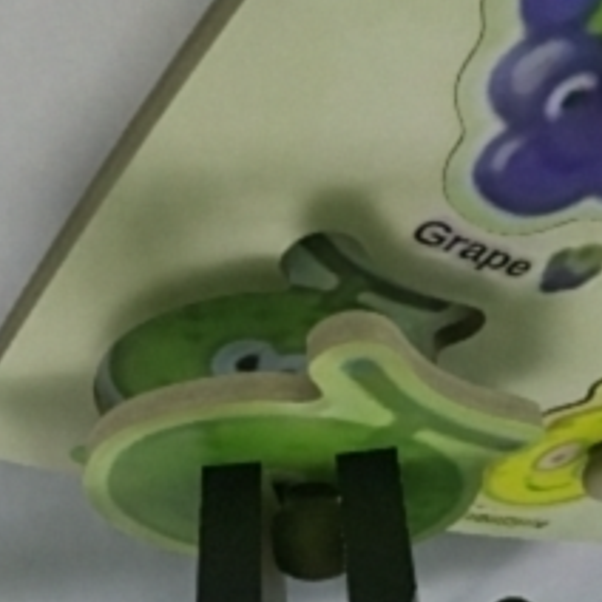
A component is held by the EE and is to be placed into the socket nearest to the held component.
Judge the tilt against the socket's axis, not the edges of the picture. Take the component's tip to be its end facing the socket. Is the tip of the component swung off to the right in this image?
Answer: Yes.
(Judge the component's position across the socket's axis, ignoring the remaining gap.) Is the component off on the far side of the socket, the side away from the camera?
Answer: No
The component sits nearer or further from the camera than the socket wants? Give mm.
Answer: Nearer, 12 mm.
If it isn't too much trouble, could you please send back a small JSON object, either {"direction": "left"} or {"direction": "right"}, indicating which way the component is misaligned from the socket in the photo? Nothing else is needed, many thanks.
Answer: {"direction": "right"}
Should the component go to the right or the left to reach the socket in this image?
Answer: The left
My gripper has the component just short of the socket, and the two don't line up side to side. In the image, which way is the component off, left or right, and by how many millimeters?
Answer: Right, 1 mm
